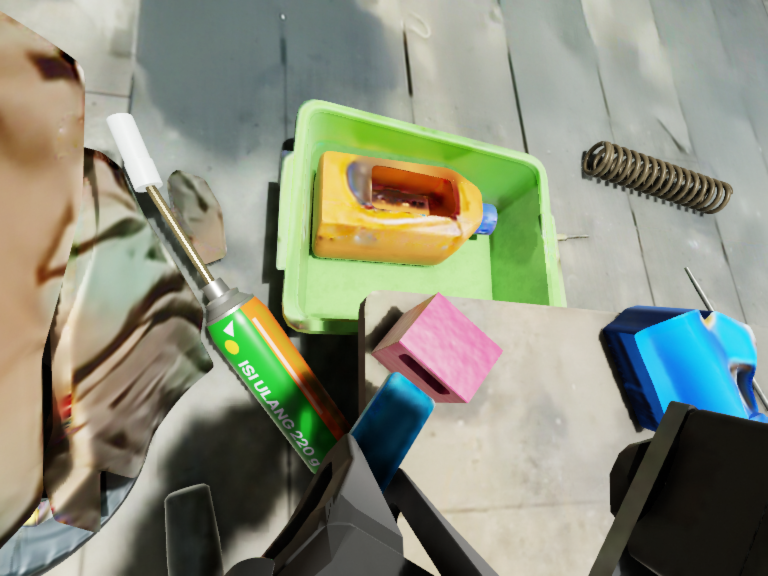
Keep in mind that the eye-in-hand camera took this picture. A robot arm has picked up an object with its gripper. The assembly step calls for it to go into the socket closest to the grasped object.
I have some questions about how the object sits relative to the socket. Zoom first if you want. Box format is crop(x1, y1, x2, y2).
crop(310, 290, 520, 500)
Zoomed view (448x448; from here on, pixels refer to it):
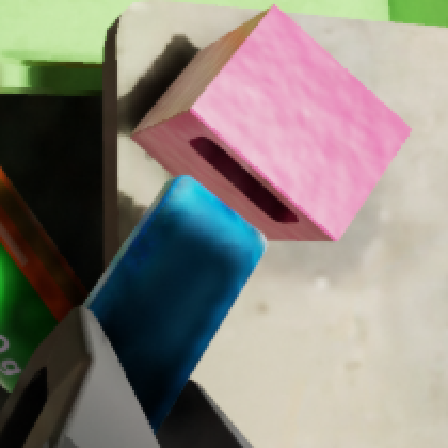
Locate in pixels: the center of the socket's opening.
x=242, y=180
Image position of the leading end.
x=221, y=205
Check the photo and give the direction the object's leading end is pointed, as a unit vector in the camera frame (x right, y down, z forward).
[0.56, -0.73, 0.40]
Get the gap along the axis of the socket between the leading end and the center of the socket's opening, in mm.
11 mm
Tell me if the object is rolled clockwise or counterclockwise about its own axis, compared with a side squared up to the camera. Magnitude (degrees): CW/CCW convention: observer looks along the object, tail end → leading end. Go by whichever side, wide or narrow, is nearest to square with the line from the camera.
Clockwise, 16 degrees
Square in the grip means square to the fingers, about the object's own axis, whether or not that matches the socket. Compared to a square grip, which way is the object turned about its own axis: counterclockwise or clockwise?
Counterclockwise
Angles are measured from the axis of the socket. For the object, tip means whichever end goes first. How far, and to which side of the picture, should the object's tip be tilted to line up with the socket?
4° to the right
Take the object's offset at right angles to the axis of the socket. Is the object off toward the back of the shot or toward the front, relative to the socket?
Toward the front
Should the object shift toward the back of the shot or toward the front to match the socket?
Toward the back
